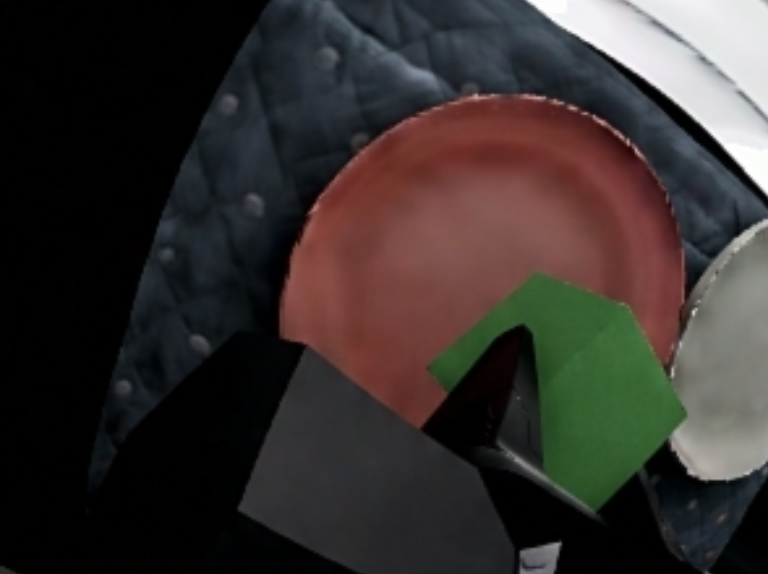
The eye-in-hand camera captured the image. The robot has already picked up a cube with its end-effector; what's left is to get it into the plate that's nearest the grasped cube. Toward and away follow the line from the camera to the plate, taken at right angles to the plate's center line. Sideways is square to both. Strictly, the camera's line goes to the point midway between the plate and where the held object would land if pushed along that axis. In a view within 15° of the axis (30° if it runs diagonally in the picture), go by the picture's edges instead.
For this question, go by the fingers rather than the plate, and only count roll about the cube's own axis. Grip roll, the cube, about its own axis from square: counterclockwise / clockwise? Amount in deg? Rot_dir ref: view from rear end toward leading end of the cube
9° clockwise
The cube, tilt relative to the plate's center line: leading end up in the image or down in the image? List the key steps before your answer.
Leading end at x=520, y=367
30 mm back along its center line: x=565, y=400
If it were straight, that would be at x=561, y=406
The difference has a component of 6.7 px up in the image
At about 3.26 px/mm, that's 6.7 / 3.26 = 2.1 mm
Its rear end leans asin(2.1 / 30) = 4° that way, so its leading end points down in the image
Answer: down
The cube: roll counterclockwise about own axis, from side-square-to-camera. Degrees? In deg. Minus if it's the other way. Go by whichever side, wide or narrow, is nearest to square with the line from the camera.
-13
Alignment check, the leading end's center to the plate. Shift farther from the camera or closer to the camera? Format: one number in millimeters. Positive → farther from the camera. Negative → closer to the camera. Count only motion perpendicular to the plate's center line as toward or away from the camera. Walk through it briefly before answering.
Leading end at x=520, y=367, plate at x=513, y=326
Gap along the axis ≈ 42.0 mm
Pushed straight in, it lands at x=478, y=327
Its miss has a component of 25.6 px closer to the camera
Scale that way ≈ 2.02 px/mm
Offset = 25.6 / 2.02 = 12.7 mm
Answer: 12.7
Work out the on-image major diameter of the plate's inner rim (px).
425
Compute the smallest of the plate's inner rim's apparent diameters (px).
376
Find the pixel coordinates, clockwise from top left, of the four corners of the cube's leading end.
x=424, y=366, x=537, y=269, x=599, y=366, x=505, y=454
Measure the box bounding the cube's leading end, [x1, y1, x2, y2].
[424, 269, 599, 454]
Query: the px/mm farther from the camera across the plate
2.0
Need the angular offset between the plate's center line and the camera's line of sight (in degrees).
32
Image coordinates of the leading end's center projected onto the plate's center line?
x=560, y=364
